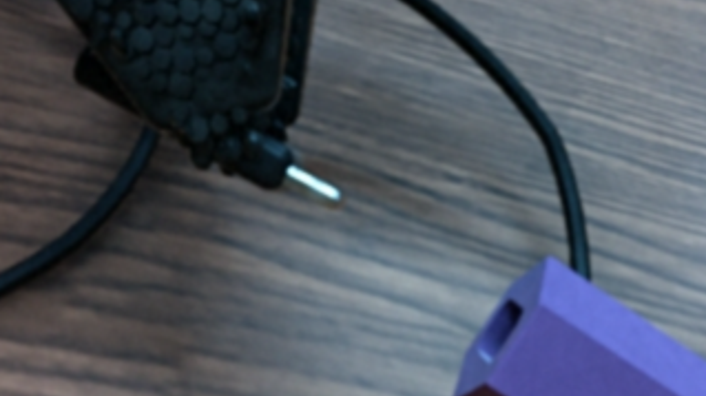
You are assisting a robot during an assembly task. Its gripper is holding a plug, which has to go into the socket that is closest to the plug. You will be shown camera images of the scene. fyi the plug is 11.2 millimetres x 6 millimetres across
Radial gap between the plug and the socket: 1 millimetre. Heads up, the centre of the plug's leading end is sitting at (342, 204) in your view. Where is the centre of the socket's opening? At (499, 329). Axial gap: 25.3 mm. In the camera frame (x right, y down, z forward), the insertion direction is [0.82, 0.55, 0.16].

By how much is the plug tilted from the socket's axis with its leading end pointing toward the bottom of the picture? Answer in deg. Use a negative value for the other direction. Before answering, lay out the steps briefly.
Leading end at (342, 204)
30 mm back along its center line: (127, 84)
If it were straight, that would be at (129, 64)
The difference has a component of 17.9 px toward the bottom of the picture
At about 8.29 px/mm, that's 17.9 / 8.29 = 2.2 mm
Its back end leans asin(2.2 / 30) = 4° that way, so its leading end points toward the top of the picture
So: -4
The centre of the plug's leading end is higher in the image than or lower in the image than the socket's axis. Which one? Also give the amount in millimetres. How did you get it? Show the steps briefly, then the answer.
Leading end at (342, 204), socket at (499, 329)
Gap along the axis ≈ 25.3 mm
Pushed straight in, it lands at (508, 314)
Its miss has a component of 17.3 px toward the top of the picture
Scale that way ≈ 7.83 px/mm
Offset = 17.3 / 7.83 = 2.2 mm
So: 2.2 mm higher
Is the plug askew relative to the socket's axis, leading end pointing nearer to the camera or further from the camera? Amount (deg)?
7° nearer
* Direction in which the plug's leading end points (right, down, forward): [0.87, 0.49, 0.04]
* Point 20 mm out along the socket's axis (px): (368, 243)
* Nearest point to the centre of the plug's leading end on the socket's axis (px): (332, 219)
